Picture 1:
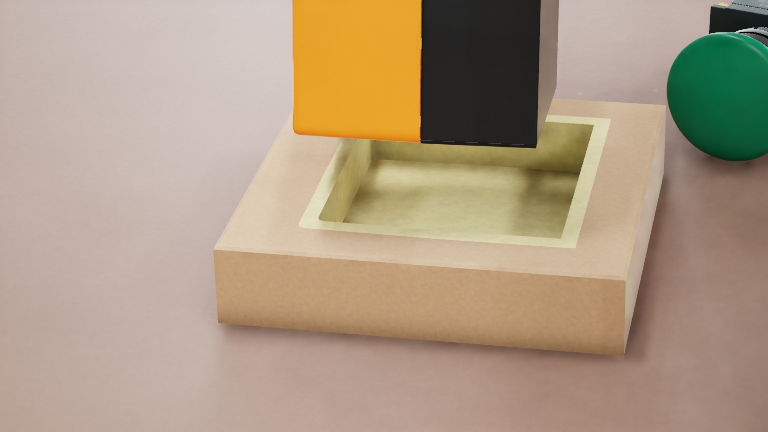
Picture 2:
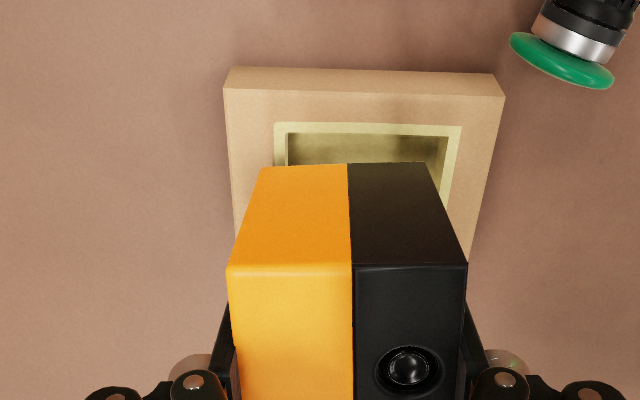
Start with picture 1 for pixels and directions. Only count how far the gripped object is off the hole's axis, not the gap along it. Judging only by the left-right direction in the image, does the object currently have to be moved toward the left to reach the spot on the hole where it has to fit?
No
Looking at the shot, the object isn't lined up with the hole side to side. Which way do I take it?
Right
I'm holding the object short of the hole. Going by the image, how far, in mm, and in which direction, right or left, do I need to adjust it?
8.0 mm, right
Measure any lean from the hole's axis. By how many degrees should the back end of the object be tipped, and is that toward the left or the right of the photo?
2°, toward the left.
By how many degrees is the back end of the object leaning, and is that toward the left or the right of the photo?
2°, toward the right.
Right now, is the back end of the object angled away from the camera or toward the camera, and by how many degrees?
Away from the camera, 11 degrees
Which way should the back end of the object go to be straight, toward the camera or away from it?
Toward the camera, by 11°.
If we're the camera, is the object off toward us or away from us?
toward us
